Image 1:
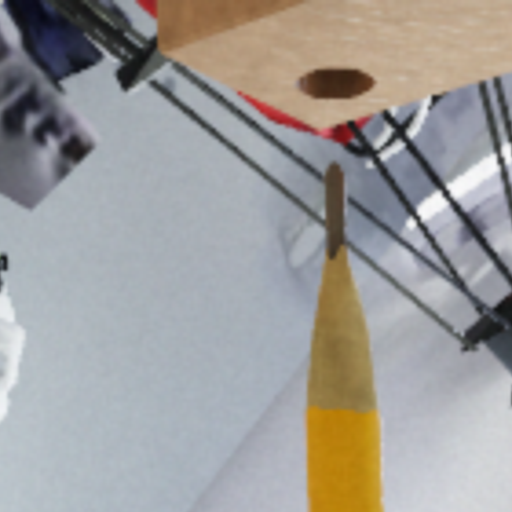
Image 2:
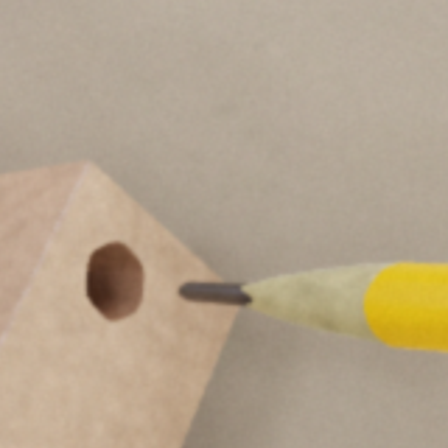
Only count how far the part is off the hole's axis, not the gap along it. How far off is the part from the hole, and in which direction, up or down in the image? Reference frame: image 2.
1 mm down
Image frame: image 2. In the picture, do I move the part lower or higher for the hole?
Move it higher in the picture.
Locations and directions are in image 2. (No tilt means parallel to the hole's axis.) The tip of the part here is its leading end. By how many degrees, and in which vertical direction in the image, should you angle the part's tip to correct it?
6° down
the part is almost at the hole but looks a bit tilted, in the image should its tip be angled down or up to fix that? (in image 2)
its tip should be angled down.
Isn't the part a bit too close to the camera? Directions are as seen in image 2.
No
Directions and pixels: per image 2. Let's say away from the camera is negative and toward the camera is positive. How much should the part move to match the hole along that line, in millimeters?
+1 mm
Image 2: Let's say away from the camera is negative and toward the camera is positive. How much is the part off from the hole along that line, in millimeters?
-1 mm
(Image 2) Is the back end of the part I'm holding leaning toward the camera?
No.
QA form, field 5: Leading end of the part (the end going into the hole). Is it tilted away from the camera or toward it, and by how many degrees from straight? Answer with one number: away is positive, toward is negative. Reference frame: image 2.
-2°
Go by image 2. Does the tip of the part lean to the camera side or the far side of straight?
It leans to the camera side, by 2°.
